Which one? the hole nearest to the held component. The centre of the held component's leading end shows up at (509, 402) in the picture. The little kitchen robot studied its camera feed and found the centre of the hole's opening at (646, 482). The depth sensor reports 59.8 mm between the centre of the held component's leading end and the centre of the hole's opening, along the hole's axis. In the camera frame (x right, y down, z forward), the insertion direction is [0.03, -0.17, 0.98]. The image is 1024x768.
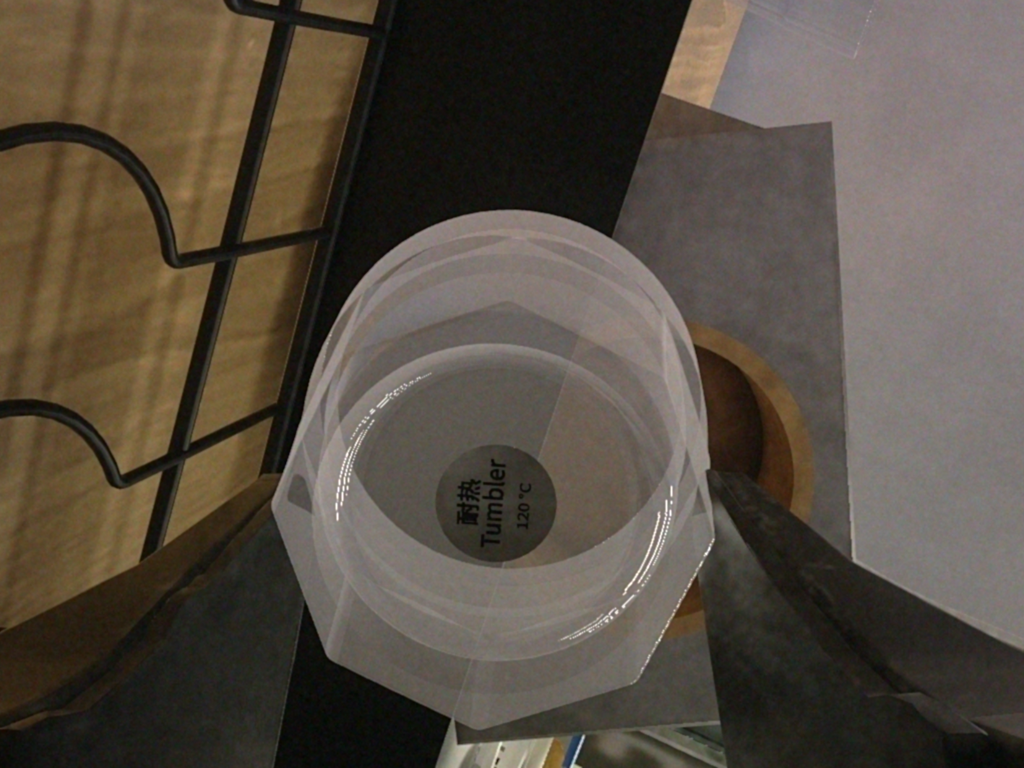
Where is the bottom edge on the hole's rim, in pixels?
(643, 621)
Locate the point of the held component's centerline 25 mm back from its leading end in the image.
(505, 432)
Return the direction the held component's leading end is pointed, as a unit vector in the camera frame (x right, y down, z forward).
[0.02, -0.16, 0.99]
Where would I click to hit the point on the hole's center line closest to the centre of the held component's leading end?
(674, 570)
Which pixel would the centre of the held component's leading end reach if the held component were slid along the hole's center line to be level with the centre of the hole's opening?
(518, 351)
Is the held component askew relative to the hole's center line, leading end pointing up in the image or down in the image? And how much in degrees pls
1° down
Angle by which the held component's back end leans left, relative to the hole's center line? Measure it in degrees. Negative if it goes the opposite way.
-1
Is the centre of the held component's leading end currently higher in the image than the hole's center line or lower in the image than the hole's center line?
Higher
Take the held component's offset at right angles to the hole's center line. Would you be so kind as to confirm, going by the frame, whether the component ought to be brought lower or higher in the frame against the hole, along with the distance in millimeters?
Lower, 29.2 mm
